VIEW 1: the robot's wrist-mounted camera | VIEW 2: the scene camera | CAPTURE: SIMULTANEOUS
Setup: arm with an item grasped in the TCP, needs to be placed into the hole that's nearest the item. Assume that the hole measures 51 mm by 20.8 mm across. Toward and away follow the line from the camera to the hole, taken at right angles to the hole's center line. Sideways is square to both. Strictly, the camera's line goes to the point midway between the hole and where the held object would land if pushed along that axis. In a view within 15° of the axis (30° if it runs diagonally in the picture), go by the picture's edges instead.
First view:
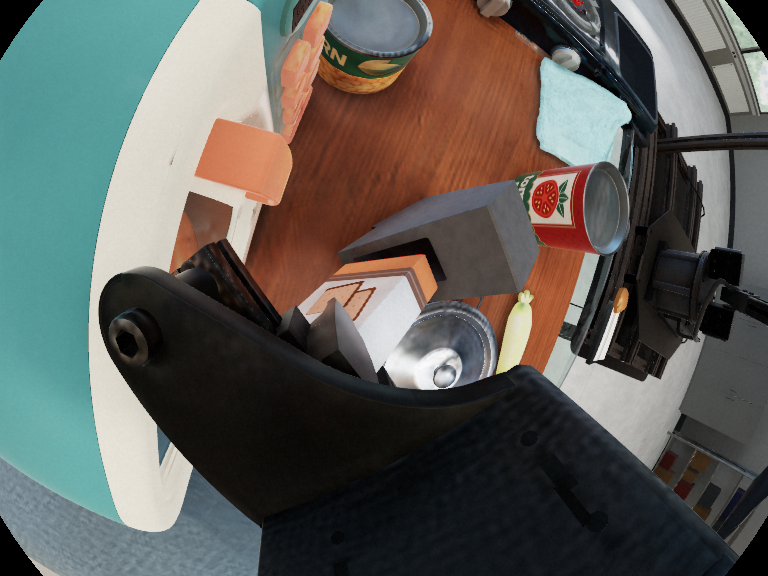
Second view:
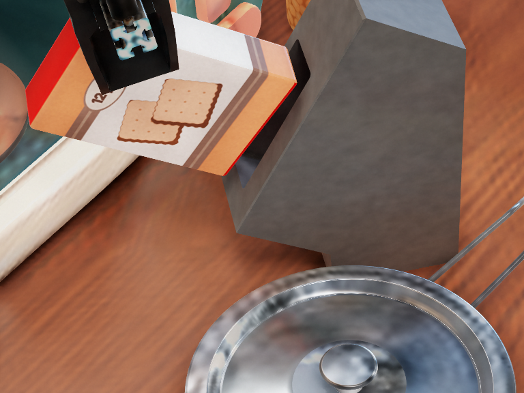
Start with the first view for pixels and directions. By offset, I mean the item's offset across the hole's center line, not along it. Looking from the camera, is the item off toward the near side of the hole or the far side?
Far side
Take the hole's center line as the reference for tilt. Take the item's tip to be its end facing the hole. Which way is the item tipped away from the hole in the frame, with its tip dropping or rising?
rising
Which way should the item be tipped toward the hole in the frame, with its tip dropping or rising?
dropping
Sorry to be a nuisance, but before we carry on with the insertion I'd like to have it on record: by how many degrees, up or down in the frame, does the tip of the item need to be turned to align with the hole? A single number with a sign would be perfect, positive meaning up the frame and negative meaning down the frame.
-5°
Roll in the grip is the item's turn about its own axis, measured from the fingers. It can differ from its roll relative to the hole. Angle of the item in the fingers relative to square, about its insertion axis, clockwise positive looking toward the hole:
+9°
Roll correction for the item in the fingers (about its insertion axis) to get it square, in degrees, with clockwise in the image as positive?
-9°
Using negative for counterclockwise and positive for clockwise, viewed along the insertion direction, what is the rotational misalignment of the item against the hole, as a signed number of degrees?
+7°
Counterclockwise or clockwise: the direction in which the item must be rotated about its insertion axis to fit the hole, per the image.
counterclockwise
